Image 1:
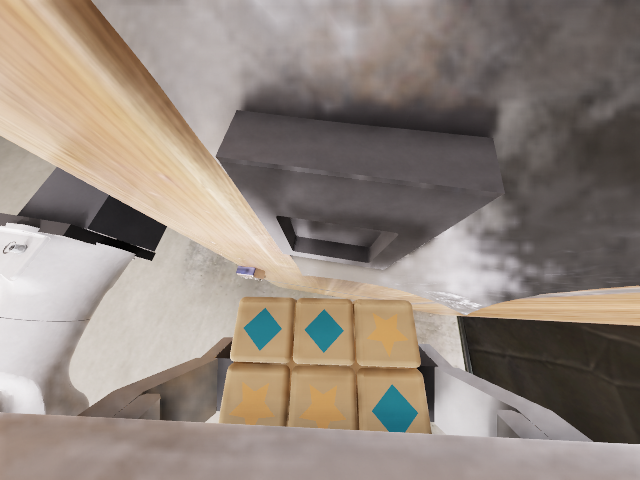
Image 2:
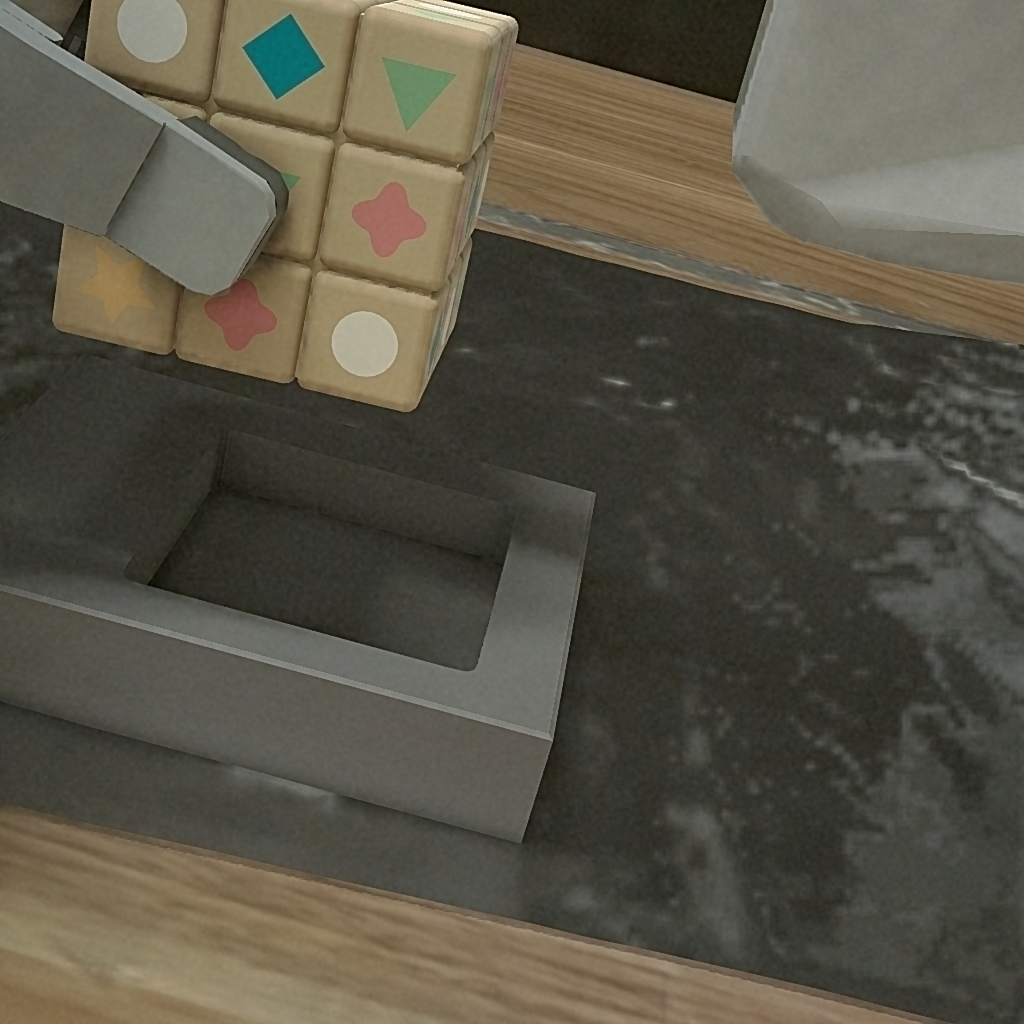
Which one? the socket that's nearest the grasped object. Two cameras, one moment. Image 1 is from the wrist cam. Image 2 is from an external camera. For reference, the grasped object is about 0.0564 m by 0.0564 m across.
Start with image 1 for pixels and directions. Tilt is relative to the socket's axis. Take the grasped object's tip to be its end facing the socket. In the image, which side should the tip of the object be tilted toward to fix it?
Right

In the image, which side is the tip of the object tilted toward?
Left

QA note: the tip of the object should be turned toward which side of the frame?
Right

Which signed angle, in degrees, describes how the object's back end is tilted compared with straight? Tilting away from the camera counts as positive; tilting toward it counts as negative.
-2°

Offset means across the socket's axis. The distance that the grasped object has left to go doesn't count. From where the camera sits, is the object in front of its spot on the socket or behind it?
in front
